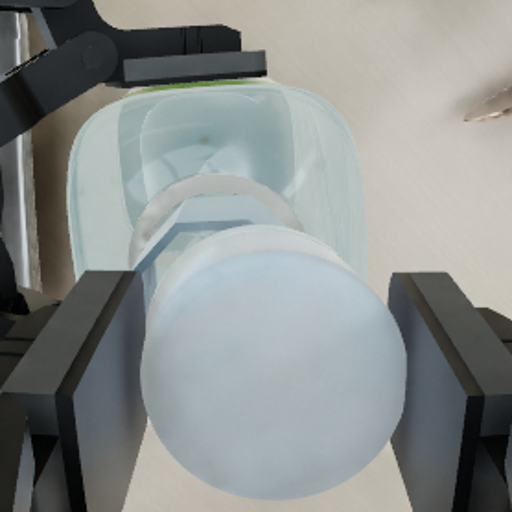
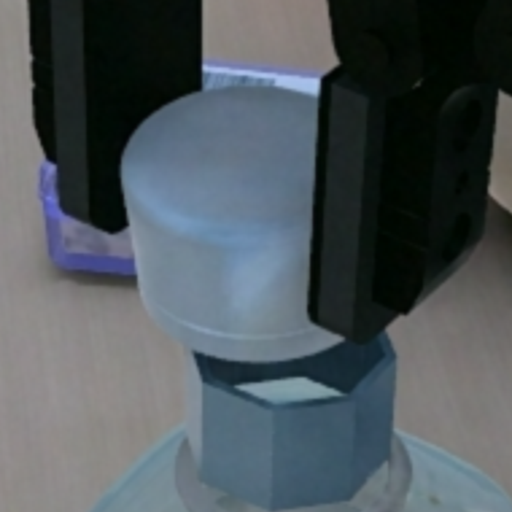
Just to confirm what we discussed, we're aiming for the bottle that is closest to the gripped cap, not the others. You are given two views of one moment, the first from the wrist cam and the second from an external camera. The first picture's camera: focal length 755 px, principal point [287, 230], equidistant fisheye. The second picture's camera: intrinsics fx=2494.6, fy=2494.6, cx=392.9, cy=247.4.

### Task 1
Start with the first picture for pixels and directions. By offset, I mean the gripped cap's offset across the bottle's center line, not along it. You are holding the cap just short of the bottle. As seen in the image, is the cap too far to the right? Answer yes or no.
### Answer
Yes

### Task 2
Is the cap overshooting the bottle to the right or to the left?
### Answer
right

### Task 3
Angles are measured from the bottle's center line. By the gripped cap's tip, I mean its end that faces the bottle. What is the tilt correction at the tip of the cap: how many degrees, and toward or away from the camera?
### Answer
5° toward the camera

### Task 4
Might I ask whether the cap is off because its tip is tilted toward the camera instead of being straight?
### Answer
No

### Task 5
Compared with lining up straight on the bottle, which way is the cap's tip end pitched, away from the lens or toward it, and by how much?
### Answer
Away from the lens, 5°

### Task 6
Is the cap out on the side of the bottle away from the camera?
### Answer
Yes

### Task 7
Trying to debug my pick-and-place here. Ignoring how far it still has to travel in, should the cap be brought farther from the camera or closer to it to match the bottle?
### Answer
Closer

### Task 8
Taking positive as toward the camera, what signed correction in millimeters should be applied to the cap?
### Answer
+1.7 mm
